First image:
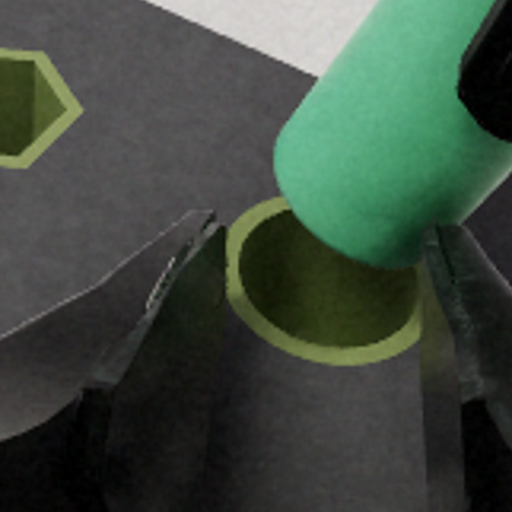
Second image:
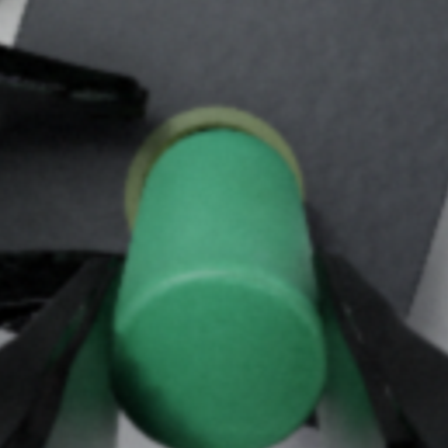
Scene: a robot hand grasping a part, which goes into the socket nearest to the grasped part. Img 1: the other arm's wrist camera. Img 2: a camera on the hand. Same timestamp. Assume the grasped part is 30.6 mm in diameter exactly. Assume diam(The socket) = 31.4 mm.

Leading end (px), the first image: (355, 192)
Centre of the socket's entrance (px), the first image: (329, 273)
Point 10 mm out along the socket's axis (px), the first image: (341, 235)
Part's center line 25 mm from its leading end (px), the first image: (441, 91)
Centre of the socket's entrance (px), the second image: (214, 197)
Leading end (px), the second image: (221, 204)
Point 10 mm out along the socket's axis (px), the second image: (213, 200)
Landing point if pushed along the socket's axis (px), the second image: (221, 199)
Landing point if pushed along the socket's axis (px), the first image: (332, 267)
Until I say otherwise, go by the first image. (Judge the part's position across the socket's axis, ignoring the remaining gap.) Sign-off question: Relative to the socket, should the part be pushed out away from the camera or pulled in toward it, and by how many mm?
In toward the camera, 2 mm
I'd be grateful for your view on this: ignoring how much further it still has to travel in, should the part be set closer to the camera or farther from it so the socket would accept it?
closer
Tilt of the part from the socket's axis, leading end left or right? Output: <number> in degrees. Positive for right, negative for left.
-17.6
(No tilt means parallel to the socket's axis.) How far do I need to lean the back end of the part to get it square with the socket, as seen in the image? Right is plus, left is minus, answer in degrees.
-17.6°
